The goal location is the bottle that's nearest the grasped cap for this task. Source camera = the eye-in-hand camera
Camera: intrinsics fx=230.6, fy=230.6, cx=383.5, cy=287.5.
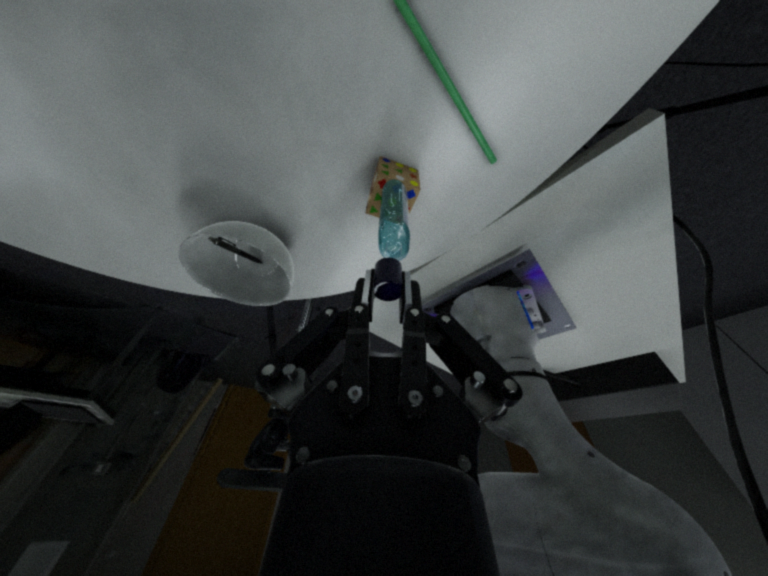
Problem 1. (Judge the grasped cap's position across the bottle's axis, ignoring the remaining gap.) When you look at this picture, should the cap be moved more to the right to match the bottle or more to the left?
right

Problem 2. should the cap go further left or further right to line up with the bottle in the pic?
further right

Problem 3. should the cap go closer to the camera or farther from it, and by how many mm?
farther from the camera, 8 mm

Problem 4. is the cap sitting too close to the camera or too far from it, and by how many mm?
too close to the camera, 8 mm

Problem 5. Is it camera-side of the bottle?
Yes.
